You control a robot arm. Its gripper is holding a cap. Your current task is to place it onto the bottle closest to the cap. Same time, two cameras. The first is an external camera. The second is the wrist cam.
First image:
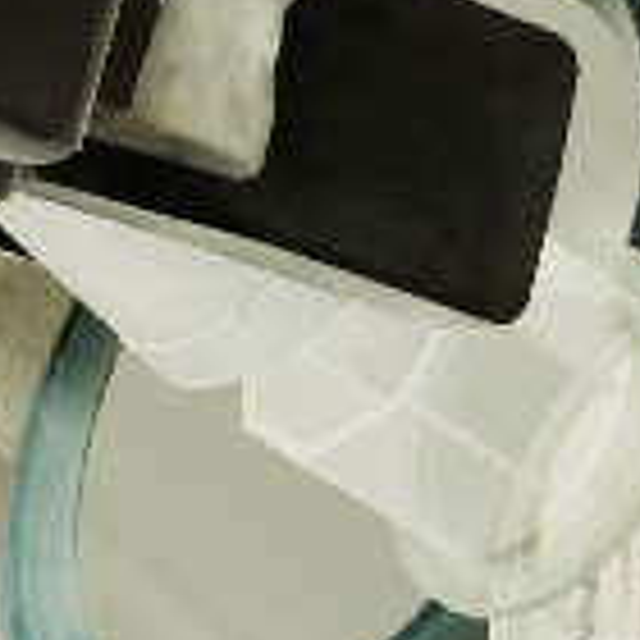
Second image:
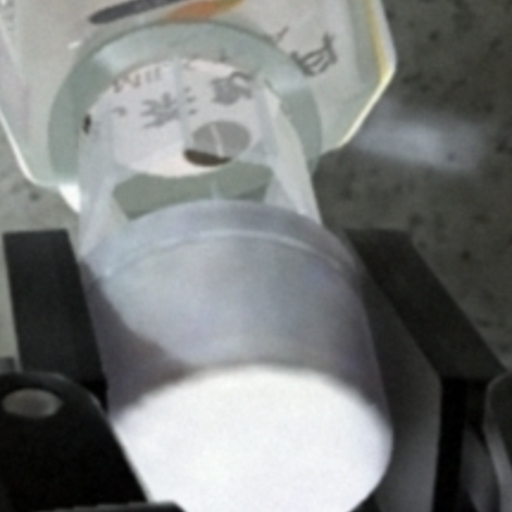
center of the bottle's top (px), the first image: (355, 303)
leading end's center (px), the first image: (309, 226)
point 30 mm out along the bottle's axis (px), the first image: (50, 103)
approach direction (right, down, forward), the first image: [0.68, 0.54, 0.50]
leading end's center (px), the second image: (209, 298)
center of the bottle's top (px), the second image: (199, 240)
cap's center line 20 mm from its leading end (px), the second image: (235, 454)
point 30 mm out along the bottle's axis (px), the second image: (227, 426)
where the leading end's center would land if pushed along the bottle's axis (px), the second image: (204, 264)
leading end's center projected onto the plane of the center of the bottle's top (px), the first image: (366, 264)
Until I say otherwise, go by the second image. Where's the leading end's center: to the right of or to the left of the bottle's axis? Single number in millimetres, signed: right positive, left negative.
0.1
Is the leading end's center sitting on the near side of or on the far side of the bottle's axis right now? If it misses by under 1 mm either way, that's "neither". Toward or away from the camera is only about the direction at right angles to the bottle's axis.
far side
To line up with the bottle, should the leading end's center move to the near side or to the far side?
near side
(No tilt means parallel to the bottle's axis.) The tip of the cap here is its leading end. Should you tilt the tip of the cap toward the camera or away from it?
away
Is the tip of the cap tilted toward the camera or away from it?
toward
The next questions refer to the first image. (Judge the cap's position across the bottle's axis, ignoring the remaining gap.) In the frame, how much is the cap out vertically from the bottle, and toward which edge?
2.9 mm, toward the top edge
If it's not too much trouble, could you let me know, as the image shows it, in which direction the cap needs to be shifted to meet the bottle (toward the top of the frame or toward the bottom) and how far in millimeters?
Toward the bottom of the frame, 2.9 mm
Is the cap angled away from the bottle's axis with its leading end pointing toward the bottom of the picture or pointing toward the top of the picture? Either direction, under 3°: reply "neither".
down
